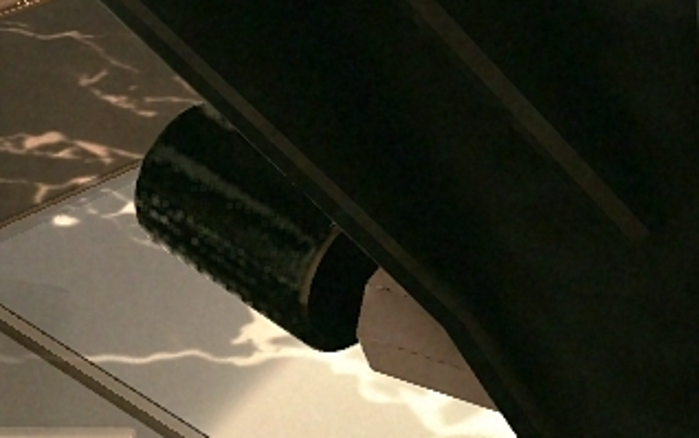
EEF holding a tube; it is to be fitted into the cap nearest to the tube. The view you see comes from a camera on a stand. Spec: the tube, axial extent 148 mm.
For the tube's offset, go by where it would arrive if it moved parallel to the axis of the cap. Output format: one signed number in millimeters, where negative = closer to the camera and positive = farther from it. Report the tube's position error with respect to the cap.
1.4

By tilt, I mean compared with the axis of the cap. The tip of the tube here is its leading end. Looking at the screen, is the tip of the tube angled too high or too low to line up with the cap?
Too low

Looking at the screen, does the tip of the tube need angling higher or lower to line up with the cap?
Higher

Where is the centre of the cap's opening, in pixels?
(360, 275)

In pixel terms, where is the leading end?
(399, 309)

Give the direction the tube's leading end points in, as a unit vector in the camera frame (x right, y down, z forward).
[-0.73, -0.25, 0.64]

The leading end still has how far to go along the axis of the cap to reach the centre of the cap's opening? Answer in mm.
5.0 mm

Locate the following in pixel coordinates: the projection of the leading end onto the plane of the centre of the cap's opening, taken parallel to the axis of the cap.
(362, 286)

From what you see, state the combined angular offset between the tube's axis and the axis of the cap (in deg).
12 deg
